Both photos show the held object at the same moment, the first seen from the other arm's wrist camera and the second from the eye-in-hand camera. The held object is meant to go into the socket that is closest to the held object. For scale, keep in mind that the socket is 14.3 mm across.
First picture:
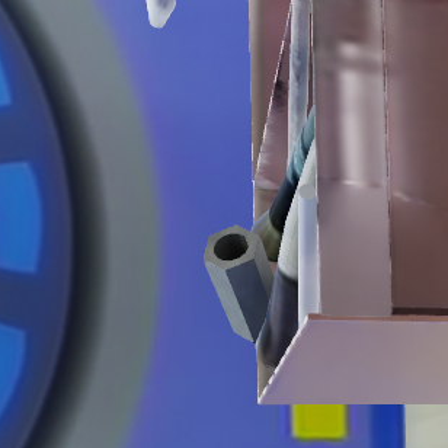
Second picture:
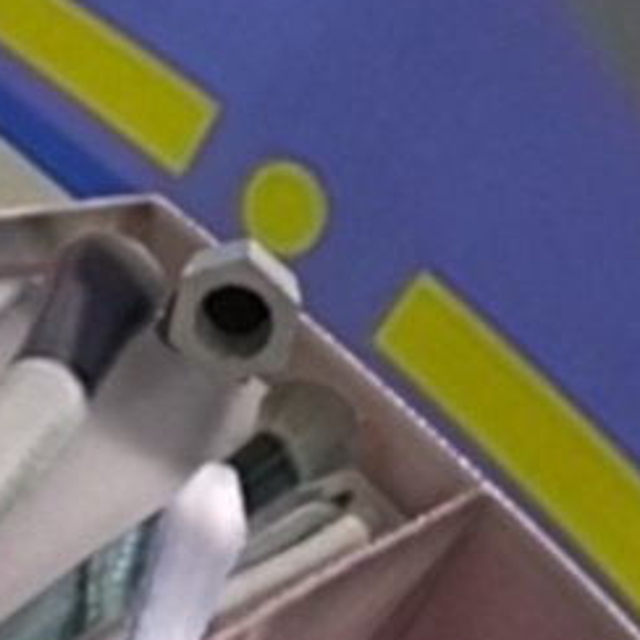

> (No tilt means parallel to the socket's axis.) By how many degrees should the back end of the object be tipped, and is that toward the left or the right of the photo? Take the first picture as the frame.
28°, toward the left.

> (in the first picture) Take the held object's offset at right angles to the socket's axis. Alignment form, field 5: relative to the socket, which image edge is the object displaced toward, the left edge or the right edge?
Right edge

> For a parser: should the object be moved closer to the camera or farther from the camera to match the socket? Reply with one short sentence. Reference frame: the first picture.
It should be moved closer to the camera.
